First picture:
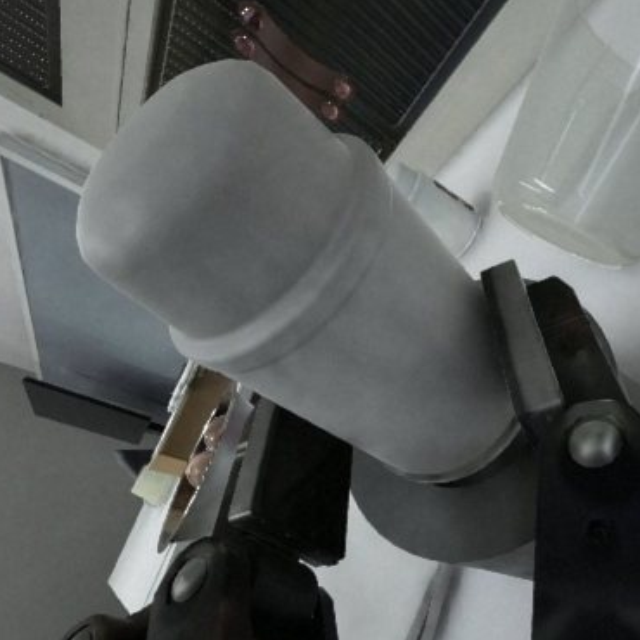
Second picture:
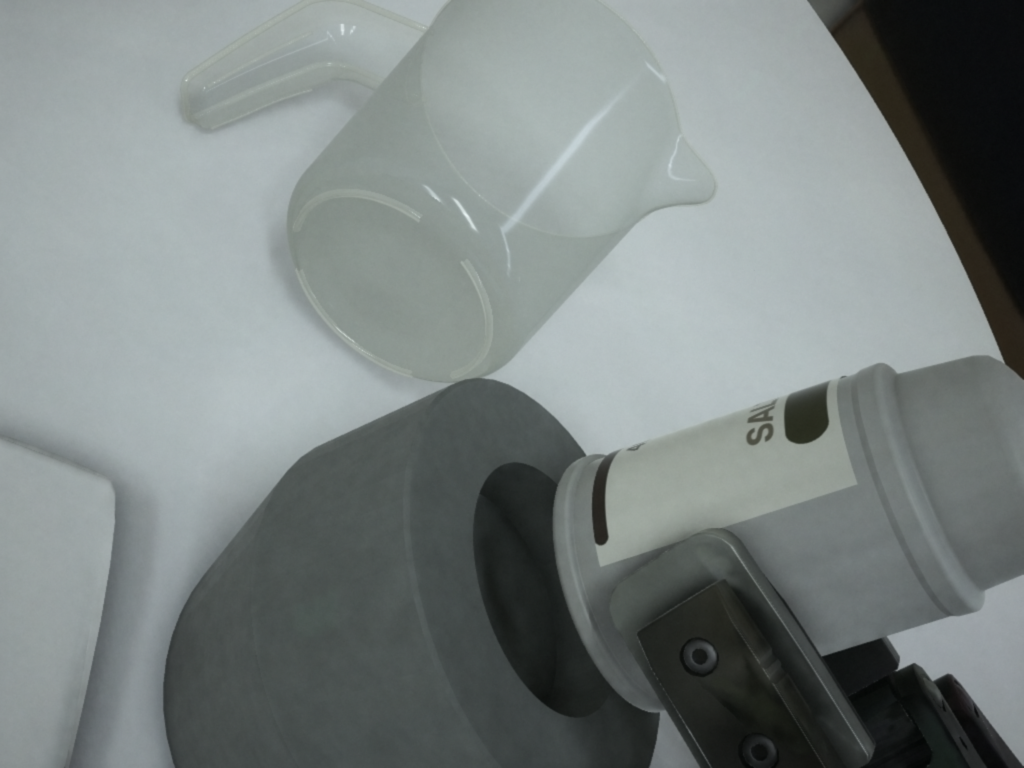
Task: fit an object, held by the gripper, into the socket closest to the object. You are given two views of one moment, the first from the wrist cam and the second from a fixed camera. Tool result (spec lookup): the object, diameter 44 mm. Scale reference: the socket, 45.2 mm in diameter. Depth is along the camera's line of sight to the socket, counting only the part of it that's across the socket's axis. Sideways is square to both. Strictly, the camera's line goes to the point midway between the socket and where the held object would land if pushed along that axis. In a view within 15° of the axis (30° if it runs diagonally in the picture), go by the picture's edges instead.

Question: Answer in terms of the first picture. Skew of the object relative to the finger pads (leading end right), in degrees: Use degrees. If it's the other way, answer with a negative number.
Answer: 5
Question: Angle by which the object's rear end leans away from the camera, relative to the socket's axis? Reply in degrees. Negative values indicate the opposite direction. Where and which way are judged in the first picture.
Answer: -1
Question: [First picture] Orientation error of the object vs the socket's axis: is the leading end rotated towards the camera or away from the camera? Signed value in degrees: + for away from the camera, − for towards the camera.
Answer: 1
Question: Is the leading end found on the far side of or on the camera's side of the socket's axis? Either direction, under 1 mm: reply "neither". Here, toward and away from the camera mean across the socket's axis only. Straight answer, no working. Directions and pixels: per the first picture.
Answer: Camera's side
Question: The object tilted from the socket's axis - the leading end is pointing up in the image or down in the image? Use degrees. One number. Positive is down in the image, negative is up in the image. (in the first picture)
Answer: 0
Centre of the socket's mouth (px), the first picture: (459, 400)
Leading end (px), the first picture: (445, 390)
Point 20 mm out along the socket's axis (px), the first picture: (420, 366)
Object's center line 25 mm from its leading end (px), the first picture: (383, 338)
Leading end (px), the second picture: (620, 581)
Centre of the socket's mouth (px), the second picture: (551, 584)
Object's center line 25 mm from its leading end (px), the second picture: (756, 540)
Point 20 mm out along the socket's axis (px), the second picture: (651, 551)
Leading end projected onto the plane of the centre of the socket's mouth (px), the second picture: (561, 600)
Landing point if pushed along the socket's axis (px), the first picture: (467, 408)
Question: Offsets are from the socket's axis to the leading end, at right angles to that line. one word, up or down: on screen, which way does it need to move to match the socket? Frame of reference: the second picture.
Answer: up
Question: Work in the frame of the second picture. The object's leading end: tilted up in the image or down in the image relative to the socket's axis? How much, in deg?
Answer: 1° up
